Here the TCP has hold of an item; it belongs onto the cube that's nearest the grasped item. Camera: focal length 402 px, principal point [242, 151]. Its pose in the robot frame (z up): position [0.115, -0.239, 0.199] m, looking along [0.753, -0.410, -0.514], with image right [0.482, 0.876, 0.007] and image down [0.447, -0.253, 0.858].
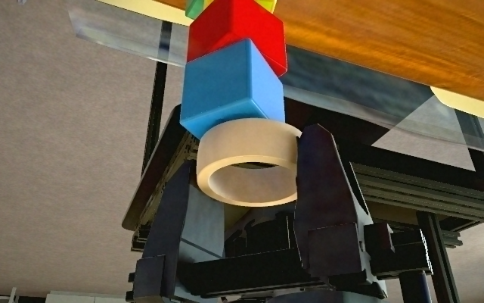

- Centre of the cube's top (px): [234, 134]
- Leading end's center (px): [254, 148]
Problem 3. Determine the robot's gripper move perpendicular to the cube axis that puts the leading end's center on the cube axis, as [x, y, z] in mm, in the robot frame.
[-8.6, -3.5, 0.0]
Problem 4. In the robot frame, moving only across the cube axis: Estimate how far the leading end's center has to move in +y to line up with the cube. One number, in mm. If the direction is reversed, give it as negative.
-4
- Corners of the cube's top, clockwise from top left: [177, 124], [250, 98], [288, 143], [222, 161]
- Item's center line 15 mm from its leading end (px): [254, 184]
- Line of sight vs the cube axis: 57°
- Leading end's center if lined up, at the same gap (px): [234, 140]
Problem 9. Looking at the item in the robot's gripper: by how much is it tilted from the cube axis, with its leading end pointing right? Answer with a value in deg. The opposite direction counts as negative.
1
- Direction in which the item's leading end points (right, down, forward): [0.01, -0.86, 0.51]
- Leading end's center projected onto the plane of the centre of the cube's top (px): [254, 142]
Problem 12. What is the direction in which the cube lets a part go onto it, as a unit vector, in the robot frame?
[0.00, 0.00, -1.00]
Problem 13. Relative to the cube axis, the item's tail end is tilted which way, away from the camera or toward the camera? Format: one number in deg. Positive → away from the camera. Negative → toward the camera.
0
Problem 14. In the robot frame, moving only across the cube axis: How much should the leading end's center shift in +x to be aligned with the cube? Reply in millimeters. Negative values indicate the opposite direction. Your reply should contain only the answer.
-9
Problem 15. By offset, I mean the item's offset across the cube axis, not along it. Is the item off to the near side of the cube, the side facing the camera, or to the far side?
far
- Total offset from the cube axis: 9 mm
